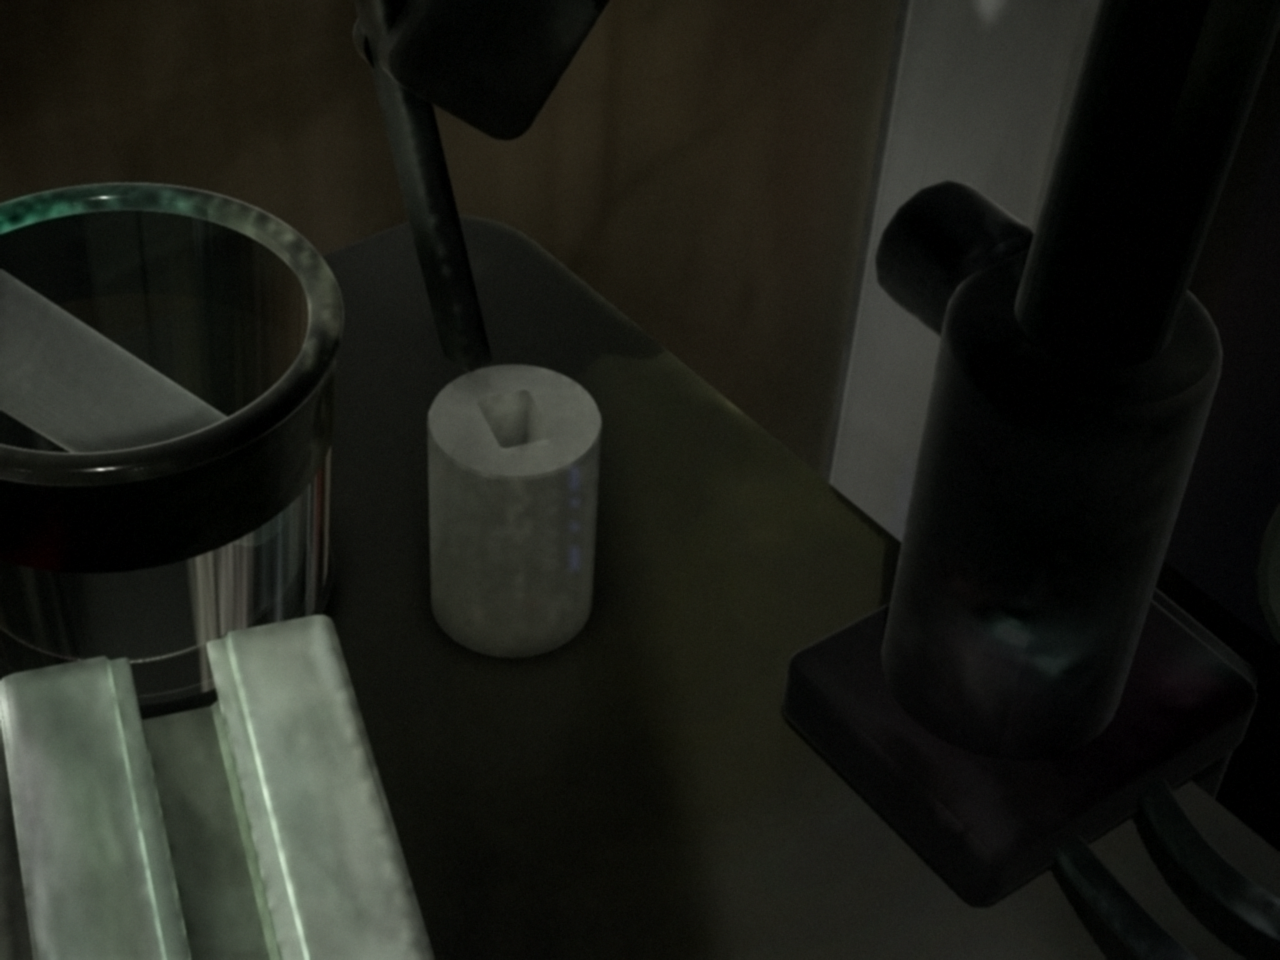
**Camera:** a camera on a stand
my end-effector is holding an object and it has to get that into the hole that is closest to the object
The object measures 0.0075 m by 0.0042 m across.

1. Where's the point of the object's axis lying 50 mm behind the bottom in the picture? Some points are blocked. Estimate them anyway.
[386, 24]
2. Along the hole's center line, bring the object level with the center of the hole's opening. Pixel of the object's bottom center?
[468, 399]
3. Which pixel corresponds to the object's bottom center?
[468, 360]
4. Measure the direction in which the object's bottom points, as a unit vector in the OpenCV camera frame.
[0.17, 0.83, 0.54]
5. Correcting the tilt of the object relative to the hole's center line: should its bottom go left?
Yes
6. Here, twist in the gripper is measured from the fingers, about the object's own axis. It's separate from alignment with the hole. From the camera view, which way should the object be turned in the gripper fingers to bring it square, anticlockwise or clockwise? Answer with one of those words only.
clockwise
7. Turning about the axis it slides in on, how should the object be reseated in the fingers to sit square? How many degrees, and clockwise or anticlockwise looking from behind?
12 degrees clockwise
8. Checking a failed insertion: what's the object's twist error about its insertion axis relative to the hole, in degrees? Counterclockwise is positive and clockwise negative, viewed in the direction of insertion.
14°
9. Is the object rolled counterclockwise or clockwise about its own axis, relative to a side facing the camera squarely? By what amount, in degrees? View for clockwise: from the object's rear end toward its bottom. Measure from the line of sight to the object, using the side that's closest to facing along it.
Counterclockwise, 25 degrees
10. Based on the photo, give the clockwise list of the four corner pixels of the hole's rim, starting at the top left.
[475, 400], [527, 388], [554, 437], [501, 449]
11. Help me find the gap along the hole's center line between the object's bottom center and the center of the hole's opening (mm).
7.2 mm
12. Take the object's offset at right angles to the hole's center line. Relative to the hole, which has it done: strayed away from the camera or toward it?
away
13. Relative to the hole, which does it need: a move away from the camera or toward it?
toward
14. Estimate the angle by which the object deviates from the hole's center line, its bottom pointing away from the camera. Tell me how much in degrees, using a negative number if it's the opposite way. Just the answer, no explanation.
-10
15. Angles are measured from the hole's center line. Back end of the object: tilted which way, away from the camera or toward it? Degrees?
Away from the camera, 10°
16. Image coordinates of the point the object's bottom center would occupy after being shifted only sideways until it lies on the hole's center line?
[515, 379]
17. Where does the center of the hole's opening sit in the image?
[514, 418]
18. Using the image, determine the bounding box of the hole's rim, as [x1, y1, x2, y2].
[475, 388, 554, 449]
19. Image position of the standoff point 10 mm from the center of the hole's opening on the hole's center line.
[515, 364]
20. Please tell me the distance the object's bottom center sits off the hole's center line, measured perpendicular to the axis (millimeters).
7.8 mm
